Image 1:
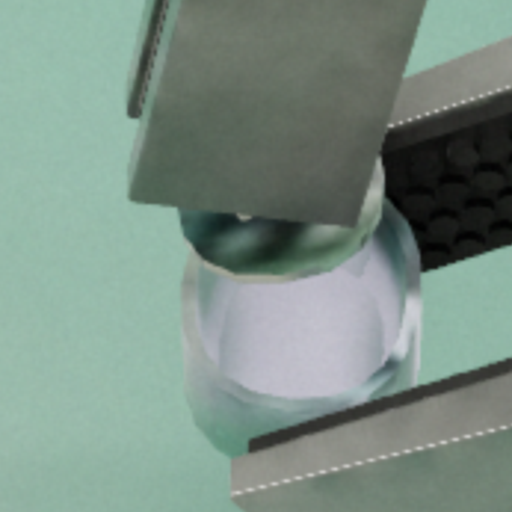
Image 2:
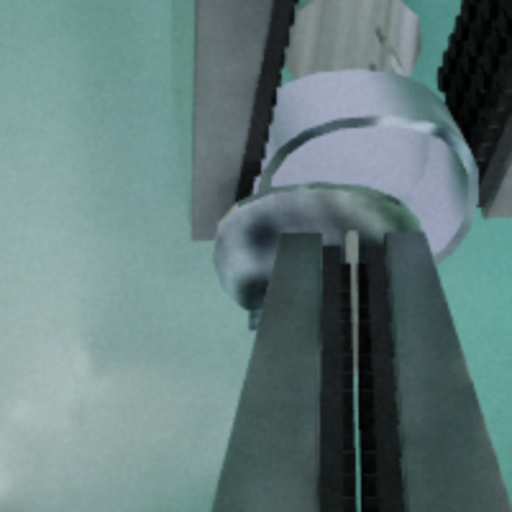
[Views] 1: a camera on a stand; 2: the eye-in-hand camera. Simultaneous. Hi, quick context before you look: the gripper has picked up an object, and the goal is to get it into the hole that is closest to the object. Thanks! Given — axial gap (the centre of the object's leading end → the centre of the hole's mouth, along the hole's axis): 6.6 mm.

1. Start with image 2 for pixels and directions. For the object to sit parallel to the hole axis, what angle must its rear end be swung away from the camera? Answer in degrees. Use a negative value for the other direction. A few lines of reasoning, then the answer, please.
Leading end at (319, 251)
10 mm back along its center line: (319, 311)
If it were straight, that would be at (337, 300)
The difference has a component of 5.6 px away from the camera
At about 7.54 px/mm, that's 5.6 / 7.54 = 0.7 mm
Its rear end leans asin(0.7 / 10) = 4° that way, so its leading end points toward the camera
=> -4

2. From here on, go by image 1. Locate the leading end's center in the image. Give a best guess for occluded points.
(280, 192)

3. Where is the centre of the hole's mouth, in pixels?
(302, 291)

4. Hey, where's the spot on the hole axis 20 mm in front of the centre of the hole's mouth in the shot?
(303, 175)

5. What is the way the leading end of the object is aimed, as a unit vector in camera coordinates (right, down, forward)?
[0.14, 0.70, 0.71]

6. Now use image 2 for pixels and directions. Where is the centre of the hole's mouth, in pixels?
(368, 201)

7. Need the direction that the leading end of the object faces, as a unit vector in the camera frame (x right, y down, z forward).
[-0.03, -0.58, 0.81]

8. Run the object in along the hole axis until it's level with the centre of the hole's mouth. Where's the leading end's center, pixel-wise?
(309, 222)

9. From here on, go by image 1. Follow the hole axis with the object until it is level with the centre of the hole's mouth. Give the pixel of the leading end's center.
(280, 230)

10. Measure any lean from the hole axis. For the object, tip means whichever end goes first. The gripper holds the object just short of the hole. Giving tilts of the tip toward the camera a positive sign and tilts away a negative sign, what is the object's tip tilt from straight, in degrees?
+11°

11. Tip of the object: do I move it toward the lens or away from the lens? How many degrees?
Away from the lens, 11°
